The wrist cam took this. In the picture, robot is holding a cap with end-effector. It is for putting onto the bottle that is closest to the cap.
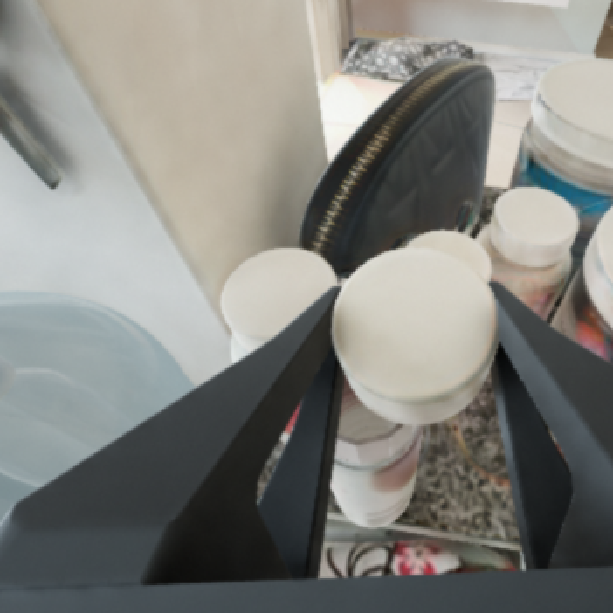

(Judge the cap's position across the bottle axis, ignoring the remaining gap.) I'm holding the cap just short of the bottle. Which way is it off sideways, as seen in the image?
Right.
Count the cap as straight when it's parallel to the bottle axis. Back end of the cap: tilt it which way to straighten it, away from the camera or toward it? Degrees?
Away from the camera, 7°
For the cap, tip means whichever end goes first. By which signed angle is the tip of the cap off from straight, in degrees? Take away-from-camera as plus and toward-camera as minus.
+7°
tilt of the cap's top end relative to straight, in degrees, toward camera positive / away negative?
+7°
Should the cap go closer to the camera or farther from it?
Closer
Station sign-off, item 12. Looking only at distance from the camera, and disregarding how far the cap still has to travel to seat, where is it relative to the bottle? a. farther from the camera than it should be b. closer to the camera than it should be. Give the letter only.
a
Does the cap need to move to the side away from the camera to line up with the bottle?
No
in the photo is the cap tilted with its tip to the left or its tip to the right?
right
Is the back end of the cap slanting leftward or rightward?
It slants leftward.
